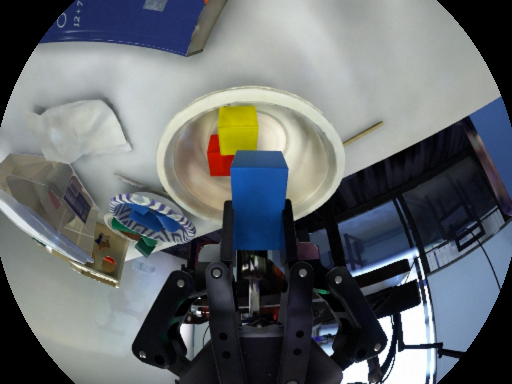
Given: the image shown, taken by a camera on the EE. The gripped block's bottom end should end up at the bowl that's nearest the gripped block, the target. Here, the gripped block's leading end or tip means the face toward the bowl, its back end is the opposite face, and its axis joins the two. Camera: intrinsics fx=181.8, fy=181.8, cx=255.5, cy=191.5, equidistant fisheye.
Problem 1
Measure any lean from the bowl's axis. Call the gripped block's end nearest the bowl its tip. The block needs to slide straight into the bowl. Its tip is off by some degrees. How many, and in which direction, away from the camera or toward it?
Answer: 22.0 degrees, away from the camera.
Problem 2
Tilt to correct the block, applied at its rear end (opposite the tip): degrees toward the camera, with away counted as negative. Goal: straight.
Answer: -22.0°
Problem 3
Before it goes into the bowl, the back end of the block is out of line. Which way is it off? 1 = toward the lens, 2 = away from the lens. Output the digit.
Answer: 1
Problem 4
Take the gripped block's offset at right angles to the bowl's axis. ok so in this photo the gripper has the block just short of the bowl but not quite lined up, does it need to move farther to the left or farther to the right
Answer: farther to the left
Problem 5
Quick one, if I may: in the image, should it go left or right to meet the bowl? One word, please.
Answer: left
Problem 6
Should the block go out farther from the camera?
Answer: Yes
